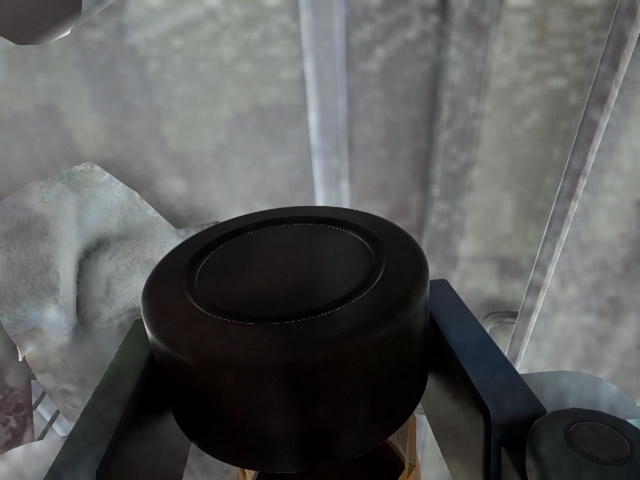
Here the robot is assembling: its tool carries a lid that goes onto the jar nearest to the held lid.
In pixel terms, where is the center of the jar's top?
[323, 429]

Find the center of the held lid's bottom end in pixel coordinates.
[299, 358]

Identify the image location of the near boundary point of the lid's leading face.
[312, 472]

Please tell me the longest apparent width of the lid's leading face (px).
262 px

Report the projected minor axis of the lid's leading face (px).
184 px

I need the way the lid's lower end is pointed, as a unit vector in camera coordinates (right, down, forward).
[0.08, 0.88, 0.46]

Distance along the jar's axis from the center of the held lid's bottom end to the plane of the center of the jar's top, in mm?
25.3 mm

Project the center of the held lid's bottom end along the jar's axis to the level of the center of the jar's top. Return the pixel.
[310, 431]

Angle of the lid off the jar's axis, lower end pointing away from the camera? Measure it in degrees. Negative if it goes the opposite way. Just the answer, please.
-12.5

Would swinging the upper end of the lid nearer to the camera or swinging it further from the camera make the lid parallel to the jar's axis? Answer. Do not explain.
Nearer
